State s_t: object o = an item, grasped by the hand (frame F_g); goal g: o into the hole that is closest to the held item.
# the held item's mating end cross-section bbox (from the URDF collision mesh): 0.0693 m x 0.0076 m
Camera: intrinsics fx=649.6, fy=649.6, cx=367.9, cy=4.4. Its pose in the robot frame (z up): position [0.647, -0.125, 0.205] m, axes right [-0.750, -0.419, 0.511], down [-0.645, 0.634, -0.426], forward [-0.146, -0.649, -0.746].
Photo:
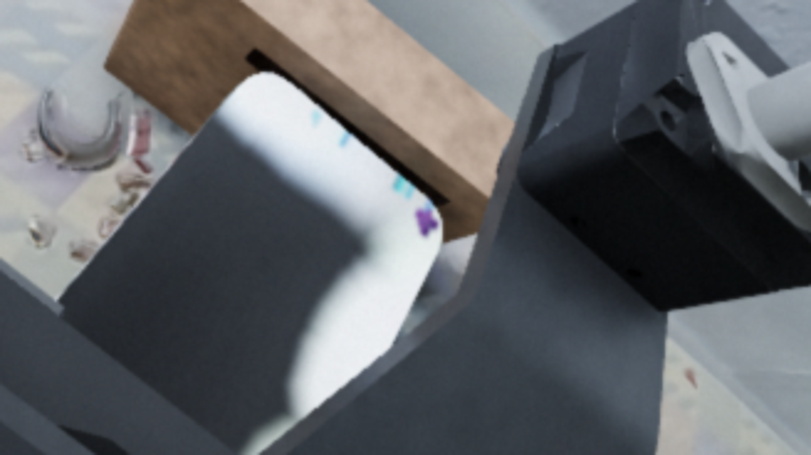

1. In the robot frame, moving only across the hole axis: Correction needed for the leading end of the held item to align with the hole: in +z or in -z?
-z
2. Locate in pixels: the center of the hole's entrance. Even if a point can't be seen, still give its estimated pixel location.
(348,130)
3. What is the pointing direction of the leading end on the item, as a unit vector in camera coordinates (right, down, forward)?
[0.50, -0.66, 0.55]
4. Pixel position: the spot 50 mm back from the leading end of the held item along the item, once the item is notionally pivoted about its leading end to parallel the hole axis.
(258,314)
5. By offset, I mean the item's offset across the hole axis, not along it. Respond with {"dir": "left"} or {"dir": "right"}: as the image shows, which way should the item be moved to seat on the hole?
{"dir": "left"}
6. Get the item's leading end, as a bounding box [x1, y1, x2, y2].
[268, 69, 441, 211]
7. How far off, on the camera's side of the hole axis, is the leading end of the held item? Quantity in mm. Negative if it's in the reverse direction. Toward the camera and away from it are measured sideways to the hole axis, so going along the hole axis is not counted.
+1.6
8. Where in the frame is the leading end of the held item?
(354,142)
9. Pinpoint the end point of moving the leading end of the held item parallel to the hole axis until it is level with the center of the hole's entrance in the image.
(359,134)
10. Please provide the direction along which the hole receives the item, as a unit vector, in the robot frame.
[0.00, -1.00, 0.00]
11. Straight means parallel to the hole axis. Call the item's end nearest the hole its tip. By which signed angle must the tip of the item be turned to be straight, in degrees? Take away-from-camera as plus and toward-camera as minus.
+6°
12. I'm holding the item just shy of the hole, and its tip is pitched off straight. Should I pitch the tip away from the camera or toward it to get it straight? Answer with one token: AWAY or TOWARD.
AWAY
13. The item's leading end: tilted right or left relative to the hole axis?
Right
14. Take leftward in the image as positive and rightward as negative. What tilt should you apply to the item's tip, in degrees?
4°
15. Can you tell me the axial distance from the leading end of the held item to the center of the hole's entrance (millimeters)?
3.2 mm
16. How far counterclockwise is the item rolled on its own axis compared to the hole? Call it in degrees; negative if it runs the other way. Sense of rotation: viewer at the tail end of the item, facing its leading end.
0
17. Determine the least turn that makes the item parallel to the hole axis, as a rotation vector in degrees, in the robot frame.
[7, 0, 2]
